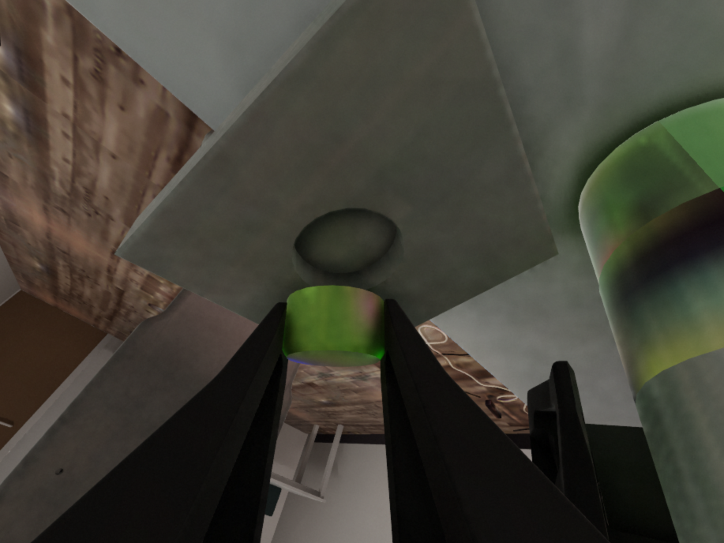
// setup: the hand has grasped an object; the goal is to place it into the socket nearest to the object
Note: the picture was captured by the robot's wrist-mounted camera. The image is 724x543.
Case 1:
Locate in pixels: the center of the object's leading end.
(336,304)

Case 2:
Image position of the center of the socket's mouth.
(349,256)

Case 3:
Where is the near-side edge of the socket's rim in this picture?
(343,208)

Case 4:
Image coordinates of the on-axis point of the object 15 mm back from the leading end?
(333,352)

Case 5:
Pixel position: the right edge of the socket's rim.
(404,248)

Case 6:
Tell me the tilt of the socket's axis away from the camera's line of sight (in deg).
43°

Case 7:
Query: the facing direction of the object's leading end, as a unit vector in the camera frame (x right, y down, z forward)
[0.02, -0.91, 0.42]

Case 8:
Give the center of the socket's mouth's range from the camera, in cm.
9.1 cm

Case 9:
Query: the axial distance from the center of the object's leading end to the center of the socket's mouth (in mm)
8.4 mm

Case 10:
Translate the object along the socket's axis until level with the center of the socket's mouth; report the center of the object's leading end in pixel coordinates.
(333,285)

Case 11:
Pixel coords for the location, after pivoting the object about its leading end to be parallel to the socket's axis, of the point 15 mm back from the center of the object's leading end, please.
(340,346)

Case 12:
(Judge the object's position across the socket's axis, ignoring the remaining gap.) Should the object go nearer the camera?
Yes

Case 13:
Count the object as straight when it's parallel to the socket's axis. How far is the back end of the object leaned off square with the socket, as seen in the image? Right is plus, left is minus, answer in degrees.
-10°

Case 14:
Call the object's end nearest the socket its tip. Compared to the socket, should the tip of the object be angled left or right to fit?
Left.

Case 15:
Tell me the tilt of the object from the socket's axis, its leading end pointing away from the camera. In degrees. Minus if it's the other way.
-18

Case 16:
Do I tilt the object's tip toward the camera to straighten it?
No.

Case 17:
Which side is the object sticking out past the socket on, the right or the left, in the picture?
left

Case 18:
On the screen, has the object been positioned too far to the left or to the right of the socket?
It has been positioned too far to the left.
